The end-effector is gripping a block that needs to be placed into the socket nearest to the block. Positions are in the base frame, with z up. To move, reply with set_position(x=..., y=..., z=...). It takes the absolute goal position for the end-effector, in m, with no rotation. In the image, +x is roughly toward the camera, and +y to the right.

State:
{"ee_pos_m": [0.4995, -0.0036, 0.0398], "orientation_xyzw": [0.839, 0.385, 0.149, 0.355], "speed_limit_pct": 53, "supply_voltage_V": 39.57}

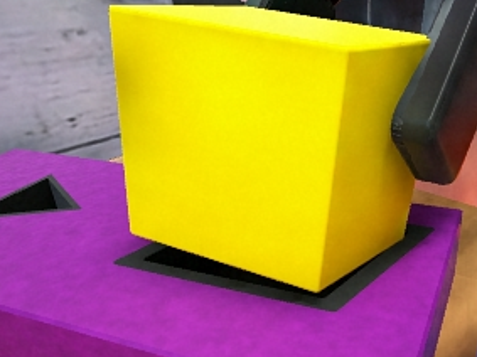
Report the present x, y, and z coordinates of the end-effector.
[0.4995, -0.0036, 0.0398]

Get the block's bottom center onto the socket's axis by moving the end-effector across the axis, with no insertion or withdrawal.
set_position(x=0.4960, y=-0.0023, z=0.0398)

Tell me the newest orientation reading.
[0.839, 0.385, 0.149, 0.355]

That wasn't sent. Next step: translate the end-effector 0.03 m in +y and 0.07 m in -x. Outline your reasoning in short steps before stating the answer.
Now at [0.4995, -0.0036, 0.0398]
Move by [-0.0700, 0.0300, 0.0000]
x: 0.4995 - 0.0700 = 0.4295
y: -0.0036 + 0.0300 = 0.0264
z: 0.0398 + 0.0000 = 0.0398
Final answer: set_position(x=0.4295, y=0.0264, z=0.0398)
